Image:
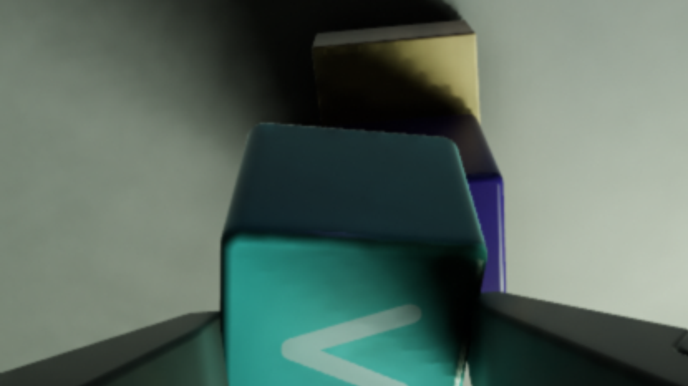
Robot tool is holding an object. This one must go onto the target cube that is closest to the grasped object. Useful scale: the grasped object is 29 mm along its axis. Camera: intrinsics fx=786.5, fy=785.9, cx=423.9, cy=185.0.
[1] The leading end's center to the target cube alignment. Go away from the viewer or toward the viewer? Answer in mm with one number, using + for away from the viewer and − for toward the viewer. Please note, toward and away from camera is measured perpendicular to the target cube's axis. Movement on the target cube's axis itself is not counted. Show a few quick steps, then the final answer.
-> Leading end at (347,216), target cube at (413,267)
Gap along the axis ≈ 1.9 mm
Pushed straight on, it lands at (347,210)
Its miss has a component of 60.7 px toward the viewer
Scale that way ≈ 5.78 px/mm
Offset = 60.7 / 5.78 = 10.5 mm
Final answer: 10.5
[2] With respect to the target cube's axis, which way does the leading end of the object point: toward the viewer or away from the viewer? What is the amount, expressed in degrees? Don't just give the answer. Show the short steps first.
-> Leading end at (347,216)
20 mm back along its center line: (347,297)
If it were straight, that would be at (345,287)
The difference has a component of 10.5 px away from the viewer
At about 6.87 px/mm, that's 10.5 / 6.87 = 1.5 mm
Its rear end leans asin(1.5 / 20) = 4° that way, so its leading end points toward the viewer
Final answer: Toward, 4 degrees
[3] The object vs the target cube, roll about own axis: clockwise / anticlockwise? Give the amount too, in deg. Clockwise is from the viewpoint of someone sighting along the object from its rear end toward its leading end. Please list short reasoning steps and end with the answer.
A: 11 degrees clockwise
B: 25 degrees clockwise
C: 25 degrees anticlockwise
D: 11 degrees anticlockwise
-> Across its leading end, its midline runs from (246,209) to (444,222)
Matched to the target cube, that would run from (247,225) to (445,206)
So it's rolled about 11° clockwise
Final answer: A
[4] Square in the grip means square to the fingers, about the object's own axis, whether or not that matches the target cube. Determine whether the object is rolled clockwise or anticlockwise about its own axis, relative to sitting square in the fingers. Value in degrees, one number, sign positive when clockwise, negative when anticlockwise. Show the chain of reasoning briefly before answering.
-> Across its leading end, its midline runs from (246,209) to (444,222)
Square in the fingers, that would run from (247,221) to (445,211)
So it's rolled about 8° clockwise
Final answer: 8
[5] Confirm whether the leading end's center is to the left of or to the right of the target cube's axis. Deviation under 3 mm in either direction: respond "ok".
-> Left
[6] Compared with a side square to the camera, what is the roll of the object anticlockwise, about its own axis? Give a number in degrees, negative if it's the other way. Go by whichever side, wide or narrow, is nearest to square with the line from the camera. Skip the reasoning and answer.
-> -5
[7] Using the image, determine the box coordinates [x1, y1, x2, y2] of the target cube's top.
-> [307, 173, 509, 354]
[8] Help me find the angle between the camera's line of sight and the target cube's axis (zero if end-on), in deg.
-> 30 degrees
